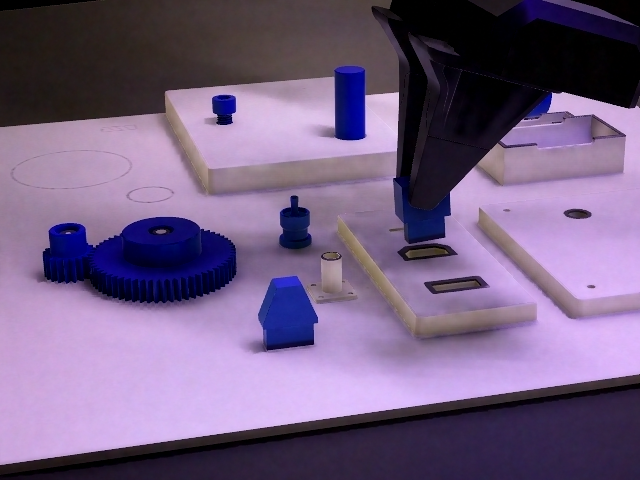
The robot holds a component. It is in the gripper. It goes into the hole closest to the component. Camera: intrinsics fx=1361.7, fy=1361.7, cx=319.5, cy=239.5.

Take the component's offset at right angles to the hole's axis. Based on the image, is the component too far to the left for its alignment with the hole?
Yes
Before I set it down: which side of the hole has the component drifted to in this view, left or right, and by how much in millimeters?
Left, 0.7 millimeters
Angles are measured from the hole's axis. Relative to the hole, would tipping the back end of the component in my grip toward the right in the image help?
Yes
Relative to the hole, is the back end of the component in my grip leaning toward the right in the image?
No
